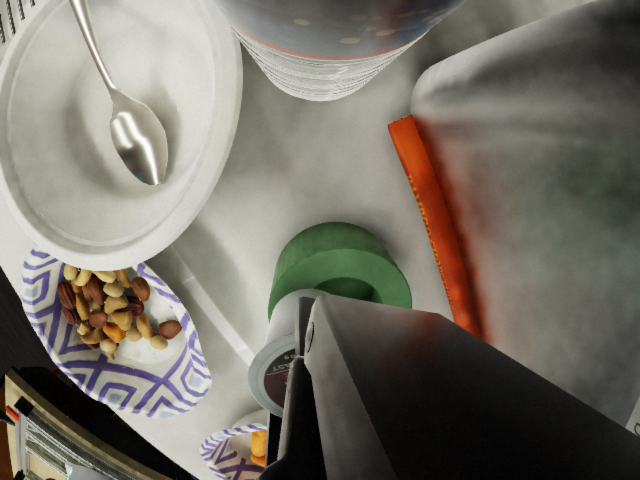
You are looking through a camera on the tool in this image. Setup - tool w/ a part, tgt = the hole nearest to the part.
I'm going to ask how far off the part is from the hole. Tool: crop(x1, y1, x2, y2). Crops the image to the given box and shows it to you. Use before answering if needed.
crop(140, 110, 440, 410)
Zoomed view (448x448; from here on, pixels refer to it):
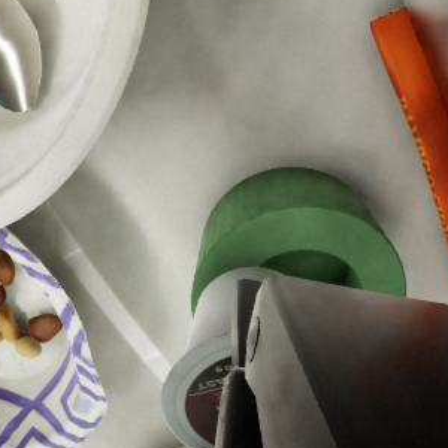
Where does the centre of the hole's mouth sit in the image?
(301, 308)
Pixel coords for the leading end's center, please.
(251, 312)
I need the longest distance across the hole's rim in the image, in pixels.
130 px
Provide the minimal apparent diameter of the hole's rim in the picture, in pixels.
107 px
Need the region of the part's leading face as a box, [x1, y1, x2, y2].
[196, 265, 305, 354]
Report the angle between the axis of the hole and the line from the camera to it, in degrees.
33.8°
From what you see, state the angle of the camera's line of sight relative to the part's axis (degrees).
34.1°
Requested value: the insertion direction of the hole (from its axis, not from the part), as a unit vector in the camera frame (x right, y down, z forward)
[-0.05, -0.33, 0.94]
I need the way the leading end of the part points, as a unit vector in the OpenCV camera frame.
[-0.09, -0.33, 0.94]
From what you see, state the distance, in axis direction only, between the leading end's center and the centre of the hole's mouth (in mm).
0.8 mm
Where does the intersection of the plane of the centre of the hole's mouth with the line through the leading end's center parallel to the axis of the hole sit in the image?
(251, 311)
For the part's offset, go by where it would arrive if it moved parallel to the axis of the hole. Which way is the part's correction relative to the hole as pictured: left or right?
Right
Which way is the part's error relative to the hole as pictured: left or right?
Left
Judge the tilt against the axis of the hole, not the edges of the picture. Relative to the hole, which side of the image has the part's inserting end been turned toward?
Left
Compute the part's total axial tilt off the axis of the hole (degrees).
2.2°
